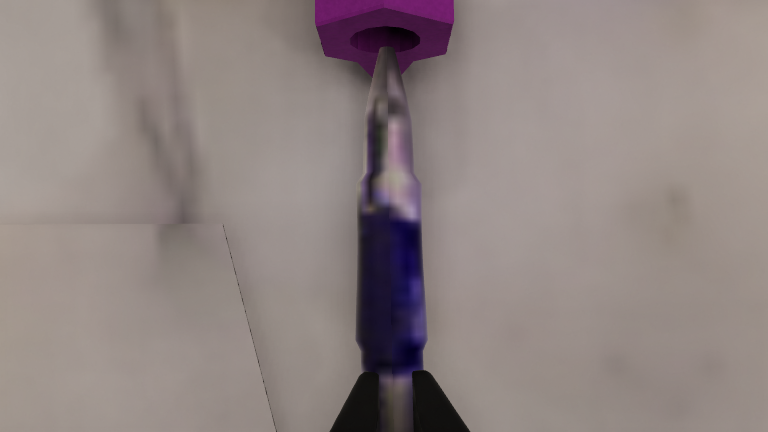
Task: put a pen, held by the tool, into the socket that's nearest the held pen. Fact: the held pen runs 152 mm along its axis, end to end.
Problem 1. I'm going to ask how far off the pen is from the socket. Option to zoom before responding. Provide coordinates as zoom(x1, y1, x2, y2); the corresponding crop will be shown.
zoom(270, 0, 590, 320)
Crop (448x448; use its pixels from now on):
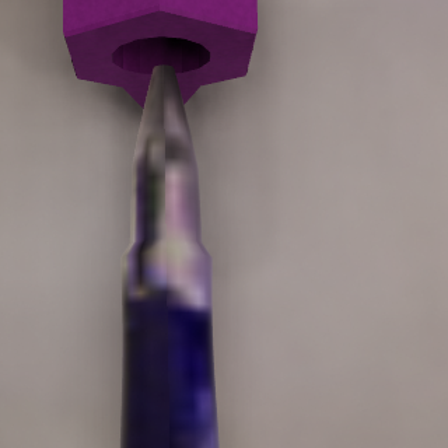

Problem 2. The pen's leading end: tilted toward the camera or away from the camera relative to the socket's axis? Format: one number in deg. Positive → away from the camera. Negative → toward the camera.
-1

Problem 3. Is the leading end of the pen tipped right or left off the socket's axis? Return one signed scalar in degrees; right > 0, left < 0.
-1

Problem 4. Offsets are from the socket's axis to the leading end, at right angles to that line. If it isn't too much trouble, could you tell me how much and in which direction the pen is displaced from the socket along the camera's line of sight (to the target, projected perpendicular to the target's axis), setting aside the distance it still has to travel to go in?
1.7 mm away from the camera

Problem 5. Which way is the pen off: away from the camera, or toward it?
away

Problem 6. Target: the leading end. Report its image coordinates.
[163, 68]

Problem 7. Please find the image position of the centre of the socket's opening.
[161, 57]

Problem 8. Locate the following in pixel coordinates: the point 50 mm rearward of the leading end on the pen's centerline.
[171, 438]

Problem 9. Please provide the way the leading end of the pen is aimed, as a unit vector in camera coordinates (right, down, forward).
[-0.02, -1.00, 0.08]

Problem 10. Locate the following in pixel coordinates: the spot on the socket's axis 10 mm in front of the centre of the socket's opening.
[161, 130]

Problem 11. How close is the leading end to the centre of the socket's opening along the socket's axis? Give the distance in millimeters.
0.7 mm

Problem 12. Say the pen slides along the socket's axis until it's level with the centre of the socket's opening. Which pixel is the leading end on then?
[163, 63]

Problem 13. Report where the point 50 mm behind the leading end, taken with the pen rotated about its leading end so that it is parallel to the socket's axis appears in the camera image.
[168, 438]
